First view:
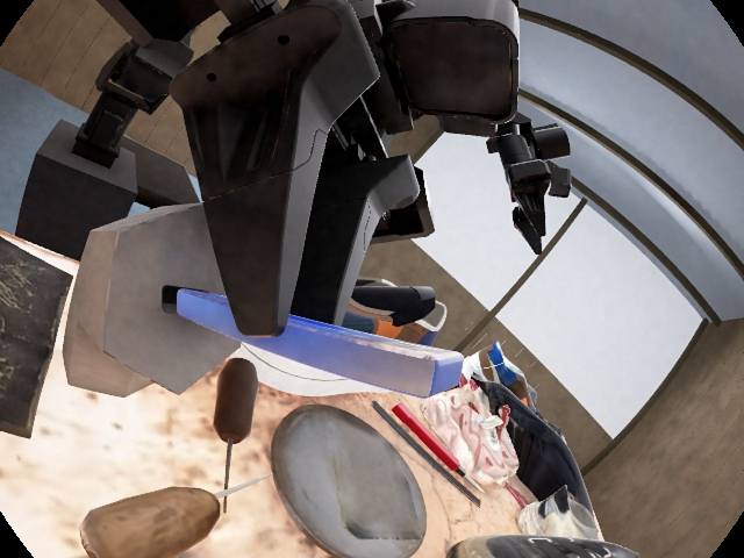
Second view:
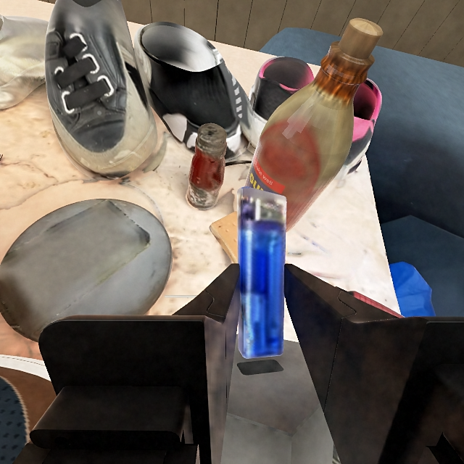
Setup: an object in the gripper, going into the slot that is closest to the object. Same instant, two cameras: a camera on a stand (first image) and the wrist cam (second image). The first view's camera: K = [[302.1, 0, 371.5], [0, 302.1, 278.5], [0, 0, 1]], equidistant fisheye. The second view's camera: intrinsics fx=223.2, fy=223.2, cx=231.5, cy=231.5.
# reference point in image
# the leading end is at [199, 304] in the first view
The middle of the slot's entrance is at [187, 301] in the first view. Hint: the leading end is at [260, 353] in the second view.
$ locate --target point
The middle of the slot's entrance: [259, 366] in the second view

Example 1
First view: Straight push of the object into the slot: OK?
No. Turn the object 2 degrees counterclockwise, as seen from its back end. Then push it straight in.
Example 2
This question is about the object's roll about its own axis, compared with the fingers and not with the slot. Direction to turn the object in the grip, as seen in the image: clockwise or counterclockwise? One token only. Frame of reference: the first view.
clockwise
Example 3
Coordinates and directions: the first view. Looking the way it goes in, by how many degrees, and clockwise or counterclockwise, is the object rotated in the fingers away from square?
It's rotated 9° counterclockwise away from square.
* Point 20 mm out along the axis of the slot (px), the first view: [220, 313]
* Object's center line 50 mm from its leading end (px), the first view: [323, 343]
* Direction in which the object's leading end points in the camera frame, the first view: [-0.92, -0.14, 0.37]
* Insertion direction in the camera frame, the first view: [-0.91, -0.13, 0.39]
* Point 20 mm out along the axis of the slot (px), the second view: [261, 328]
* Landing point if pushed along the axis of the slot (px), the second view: [259, 367]
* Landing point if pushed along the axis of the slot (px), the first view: [188, 300]
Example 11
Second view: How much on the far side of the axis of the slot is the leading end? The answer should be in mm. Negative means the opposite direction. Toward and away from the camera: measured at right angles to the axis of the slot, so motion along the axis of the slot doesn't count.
-0.5
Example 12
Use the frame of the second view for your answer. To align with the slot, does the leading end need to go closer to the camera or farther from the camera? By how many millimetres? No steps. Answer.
Farther, 0.5 mm
